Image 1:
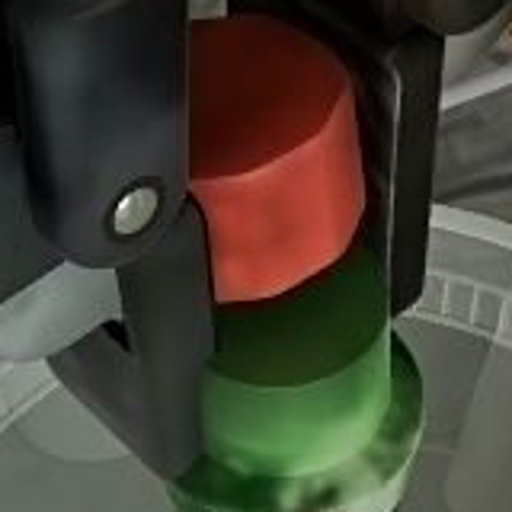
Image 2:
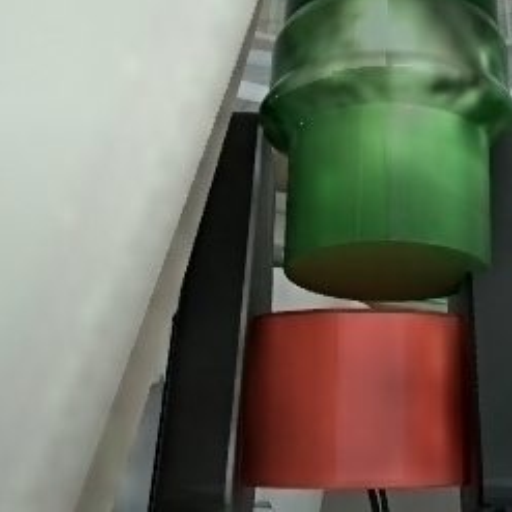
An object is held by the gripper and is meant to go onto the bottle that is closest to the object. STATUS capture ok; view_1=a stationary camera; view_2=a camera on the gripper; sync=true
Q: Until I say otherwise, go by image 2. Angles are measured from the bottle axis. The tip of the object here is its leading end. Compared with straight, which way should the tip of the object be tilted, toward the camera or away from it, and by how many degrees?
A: Away from the camera, 8°

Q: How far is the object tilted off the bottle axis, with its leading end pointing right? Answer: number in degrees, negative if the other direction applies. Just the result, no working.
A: 0

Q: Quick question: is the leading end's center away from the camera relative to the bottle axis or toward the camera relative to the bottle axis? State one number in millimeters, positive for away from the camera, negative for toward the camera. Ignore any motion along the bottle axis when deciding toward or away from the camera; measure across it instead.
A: 8.5

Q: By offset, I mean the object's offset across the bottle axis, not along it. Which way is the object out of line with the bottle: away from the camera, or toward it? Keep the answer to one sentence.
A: It is out of line away from the camera.
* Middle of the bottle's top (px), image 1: x=276, y=297
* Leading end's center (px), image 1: x=236, y=215
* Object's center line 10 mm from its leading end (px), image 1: x=220, y=130
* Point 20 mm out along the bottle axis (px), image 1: x=270, y=137
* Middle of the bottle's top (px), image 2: x=387, y=274
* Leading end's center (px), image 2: x=359, y=321
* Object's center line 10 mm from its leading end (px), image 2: x=357, y=431
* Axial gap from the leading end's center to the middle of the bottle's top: 2.2 mm
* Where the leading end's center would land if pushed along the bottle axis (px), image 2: x=360, y=298
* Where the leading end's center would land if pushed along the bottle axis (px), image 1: x=237, y=231

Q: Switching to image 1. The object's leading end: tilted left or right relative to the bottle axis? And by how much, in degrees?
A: 5° right
